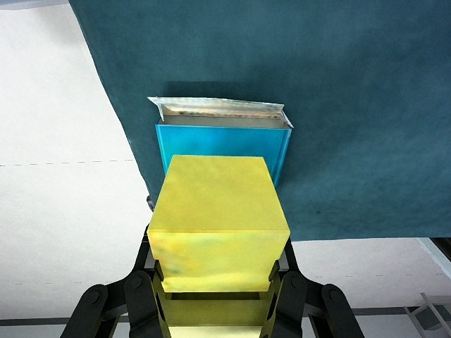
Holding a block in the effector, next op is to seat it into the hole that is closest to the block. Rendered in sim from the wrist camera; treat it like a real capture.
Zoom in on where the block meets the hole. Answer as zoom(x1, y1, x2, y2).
zoom(130, 148, 320, 338)
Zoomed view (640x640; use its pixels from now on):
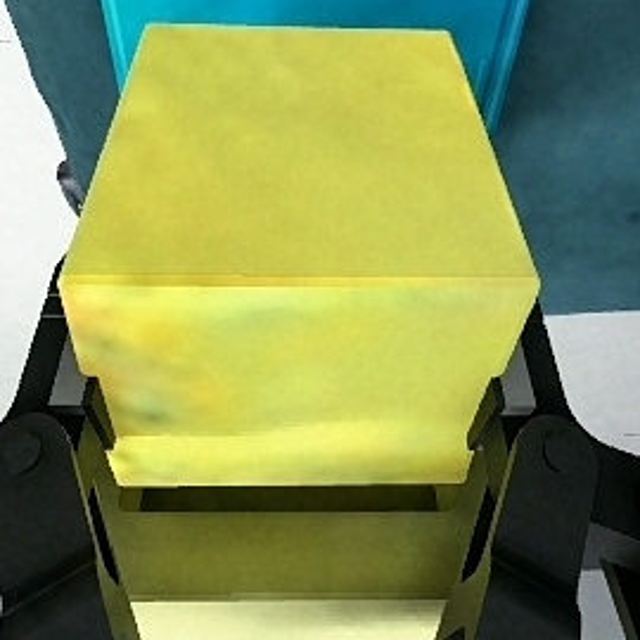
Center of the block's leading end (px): (293, 334)
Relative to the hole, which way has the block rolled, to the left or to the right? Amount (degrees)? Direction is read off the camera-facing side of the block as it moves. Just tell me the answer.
Right, 1°
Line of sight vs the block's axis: 32°
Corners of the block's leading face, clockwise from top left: (171, 223), (417, 226), (465, 487), (116, 489)
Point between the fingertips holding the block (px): (297, 243)
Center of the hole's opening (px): (294, 350)
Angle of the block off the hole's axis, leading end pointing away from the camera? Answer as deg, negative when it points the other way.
-1
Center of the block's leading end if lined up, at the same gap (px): (294, 335)
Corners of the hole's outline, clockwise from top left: (172, 234), (417, 238), (461, 511), (115, 512)
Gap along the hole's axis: 7 mm
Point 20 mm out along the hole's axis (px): (295, 306)
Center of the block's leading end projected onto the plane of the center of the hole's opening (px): (293, 349)
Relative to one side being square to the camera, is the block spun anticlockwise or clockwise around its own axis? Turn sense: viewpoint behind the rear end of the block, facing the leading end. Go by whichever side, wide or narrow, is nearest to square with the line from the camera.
Anticlockwise
